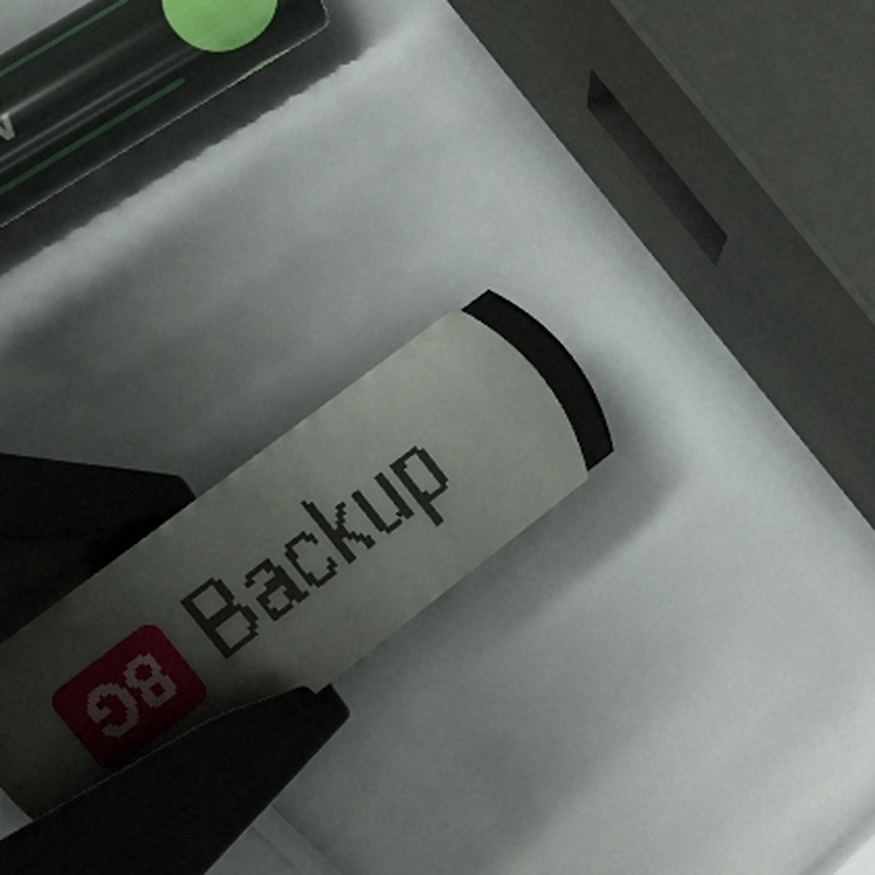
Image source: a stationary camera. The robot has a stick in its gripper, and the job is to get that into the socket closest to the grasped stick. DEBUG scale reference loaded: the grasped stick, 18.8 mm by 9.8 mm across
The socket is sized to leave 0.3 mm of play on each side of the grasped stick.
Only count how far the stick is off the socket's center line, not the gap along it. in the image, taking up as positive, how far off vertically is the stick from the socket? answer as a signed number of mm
-8.9 mm
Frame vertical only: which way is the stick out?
Toward the bottom
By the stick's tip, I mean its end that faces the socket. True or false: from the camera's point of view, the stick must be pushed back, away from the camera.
False
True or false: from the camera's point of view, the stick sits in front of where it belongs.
False
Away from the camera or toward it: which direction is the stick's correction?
Toward the camera.
